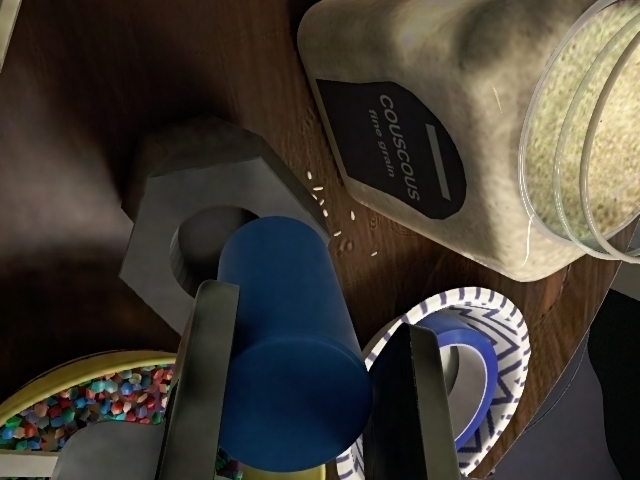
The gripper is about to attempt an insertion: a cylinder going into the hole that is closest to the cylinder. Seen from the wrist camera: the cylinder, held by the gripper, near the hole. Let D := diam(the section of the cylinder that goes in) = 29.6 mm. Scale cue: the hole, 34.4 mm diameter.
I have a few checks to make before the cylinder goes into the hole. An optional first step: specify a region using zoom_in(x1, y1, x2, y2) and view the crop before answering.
zoom_in(90, 60, 450, 420)
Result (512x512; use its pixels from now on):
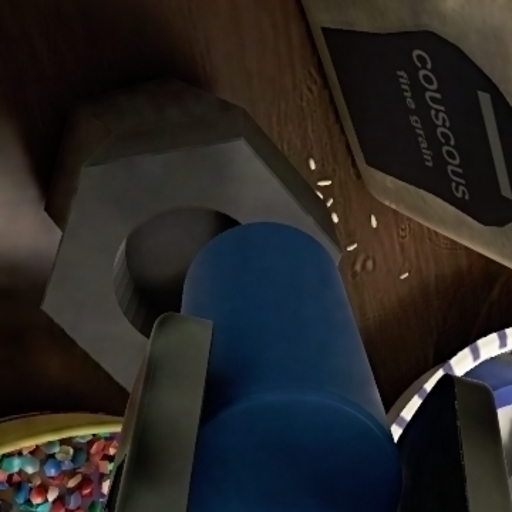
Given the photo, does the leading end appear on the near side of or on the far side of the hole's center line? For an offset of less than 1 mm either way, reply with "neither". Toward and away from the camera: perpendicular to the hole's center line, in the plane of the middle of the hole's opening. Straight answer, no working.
Near side
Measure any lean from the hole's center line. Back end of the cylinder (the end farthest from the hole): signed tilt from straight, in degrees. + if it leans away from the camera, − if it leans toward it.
3°
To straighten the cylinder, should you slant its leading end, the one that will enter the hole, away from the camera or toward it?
away
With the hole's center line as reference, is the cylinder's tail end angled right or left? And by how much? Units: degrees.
Right, 2°
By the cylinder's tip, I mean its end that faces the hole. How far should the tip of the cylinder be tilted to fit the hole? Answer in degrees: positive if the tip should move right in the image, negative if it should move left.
+2°
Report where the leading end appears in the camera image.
[263, 294]
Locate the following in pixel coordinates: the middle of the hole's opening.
[191, 281]
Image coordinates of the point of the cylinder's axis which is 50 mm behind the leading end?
[279, 448]
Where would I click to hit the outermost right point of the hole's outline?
[269, 287]
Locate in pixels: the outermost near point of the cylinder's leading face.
[271, 220]
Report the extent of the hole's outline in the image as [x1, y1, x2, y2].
[112, 205, 269, 352]
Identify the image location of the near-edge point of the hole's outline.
[197, 206]
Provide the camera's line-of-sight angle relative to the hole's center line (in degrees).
20°
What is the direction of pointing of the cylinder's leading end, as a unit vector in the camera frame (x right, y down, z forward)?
[-0.11, -0.37, 0.92]
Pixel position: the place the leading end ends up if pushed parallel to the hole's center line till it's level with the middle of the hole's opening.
[261, 246]
